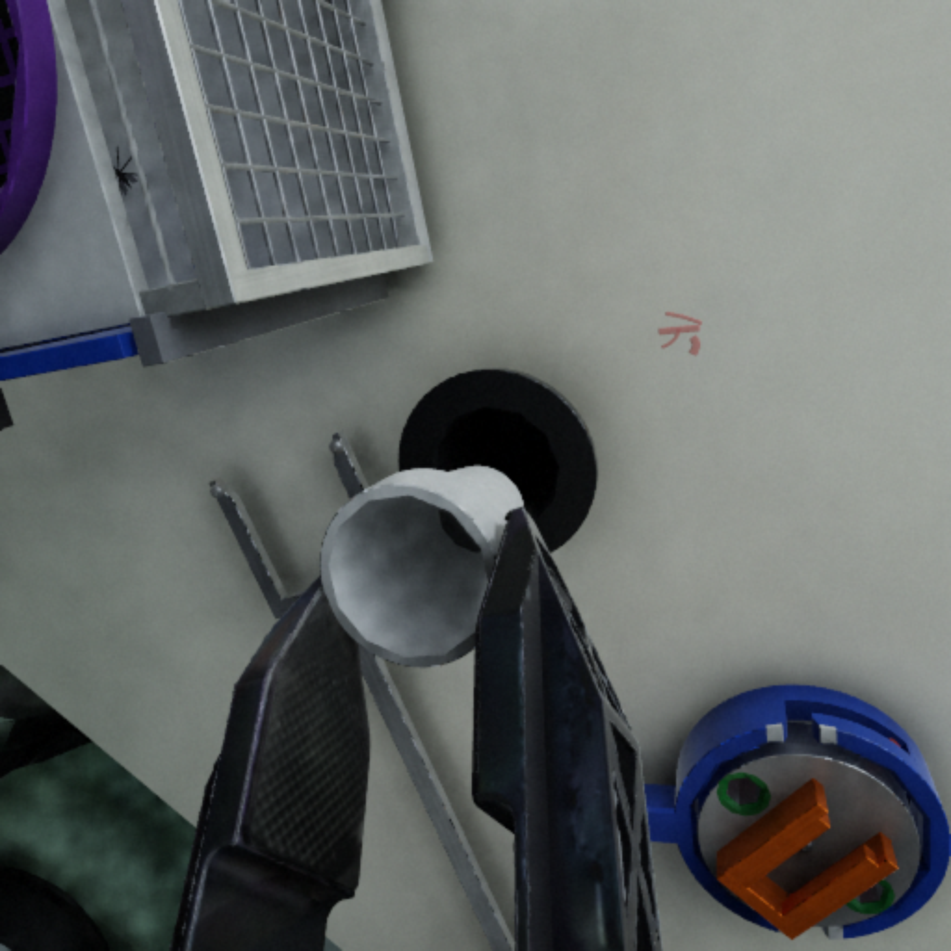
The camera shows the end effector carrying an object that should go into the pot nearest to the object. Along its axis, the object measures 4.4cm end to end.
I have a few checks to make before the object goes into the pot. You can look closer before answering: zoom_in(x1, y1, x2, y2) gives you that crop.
zoom_in(290, 400, 650, 760)
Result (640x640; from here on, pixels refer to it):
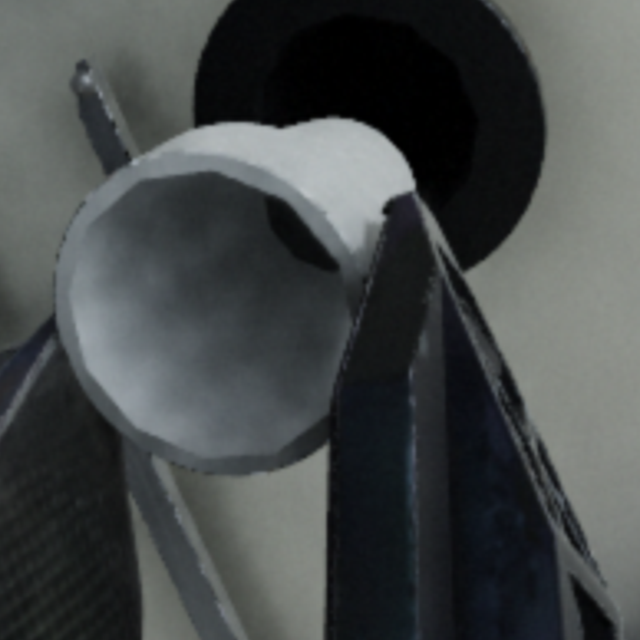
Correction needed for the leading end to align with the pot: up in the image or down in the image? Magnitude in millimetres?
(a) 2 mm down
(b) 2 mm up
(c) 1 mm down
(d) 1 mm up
b
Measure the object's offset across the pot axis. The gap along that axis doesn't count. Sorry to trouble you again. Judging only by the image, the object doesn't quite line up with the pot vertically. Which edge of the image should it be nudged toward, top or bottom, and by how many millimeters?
Top, 2 mm
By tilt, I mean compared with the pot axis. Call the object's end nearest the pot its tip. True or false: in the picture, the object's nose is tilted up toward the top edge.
False
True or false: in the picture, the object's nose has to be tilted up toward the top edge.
True
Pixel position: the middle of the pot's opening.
(362, 127)
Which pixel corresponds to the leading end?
(338, 196)
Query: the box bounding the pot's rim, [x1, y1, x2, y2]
[257, 19, 472, 230]
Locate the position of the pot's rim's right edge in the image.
(472, 136)
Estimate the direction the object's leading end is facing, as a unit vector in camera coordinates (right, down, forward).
[0.29, -0.22, 0.93]
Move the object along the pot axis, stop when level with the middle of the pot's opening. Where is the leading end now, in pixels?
(381, 141)
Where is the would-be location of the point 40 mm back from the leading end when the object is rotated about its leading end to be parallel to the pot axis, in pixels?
(231, 335)
